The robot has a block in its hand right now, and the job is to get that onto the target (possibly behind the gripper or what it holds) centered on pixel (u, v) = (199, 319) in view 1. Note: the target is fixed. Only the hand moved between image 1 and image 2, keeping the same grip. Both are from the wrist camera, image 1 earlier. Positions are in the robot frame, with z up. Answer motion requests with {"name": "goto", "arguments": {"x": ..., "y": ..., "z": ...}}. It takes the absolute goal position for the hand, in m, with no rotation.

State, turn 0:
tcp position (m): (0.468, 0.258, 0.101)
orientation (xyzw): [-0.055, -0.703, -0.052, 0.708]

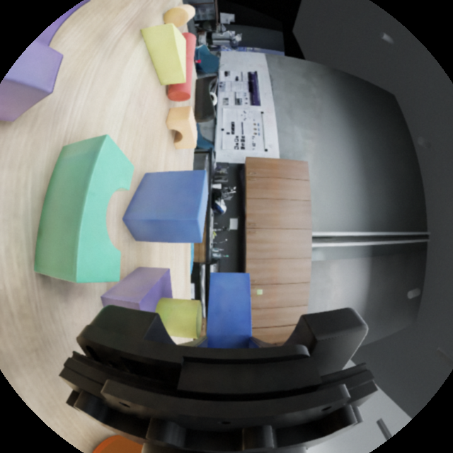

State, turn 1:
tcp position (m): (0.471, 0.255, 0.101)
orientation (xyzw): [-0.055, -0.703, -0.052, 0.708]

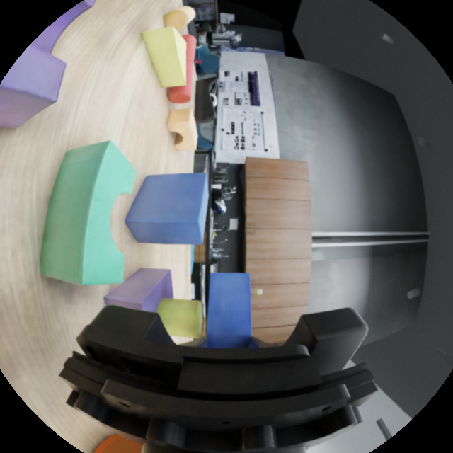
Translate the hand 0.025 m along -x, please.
{"name": "goto", "arguments": {"x": 0.446, "y": 0.255, "z": 0.101}}
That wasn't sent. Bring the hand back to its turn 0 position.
{"name": "goto", "arguments": {"x": 0.468, "y": 0.258, "z": 0.101}}
